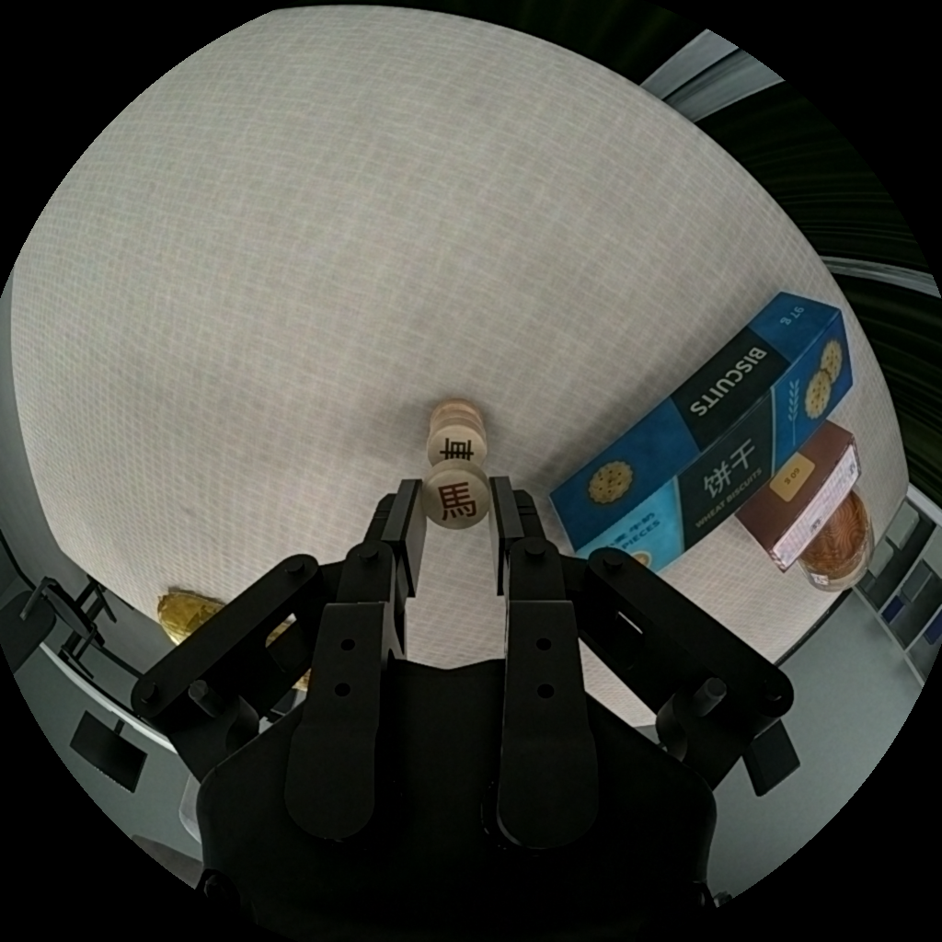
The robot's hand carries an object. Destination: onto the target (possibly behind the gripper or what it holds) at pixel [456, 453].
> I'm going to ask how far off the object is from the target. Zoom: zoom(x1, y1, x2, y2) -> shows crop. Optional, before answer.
zoom(350, 370, 510, 530)
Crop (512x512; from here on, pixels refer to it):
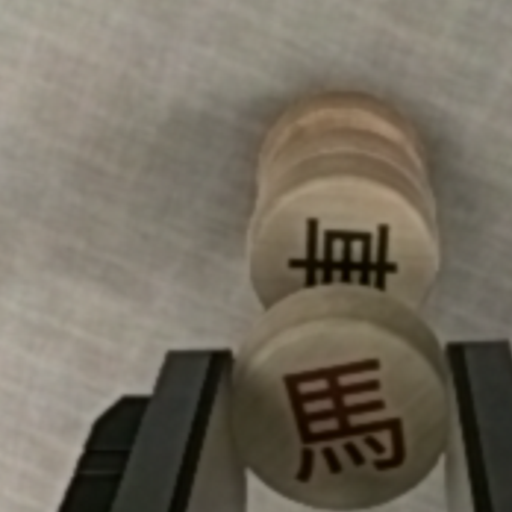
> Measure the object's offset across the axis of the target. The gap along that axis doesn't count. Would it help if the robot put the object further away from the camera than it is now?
No
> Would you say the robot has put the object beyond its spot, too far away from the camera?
Yes
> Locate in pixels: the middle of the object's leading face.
[342, 376]
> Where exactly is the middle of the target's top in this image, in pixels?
[342, 266]
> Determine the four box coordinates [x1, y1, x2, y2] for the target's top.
[247, 176, 437, 348]
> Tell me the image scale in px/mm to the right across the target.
7.8
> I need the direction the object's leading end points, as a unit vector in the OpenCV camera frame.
[-0.02, -0.44, 0.90]
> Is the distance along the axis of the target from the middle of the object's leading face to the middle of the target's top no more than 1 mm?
No
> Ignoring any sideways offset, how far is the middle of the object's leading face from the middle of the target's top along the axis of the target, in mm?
17.6 mm
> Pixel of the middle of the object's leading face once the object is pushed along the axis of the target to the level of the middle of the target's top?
[343, 306]
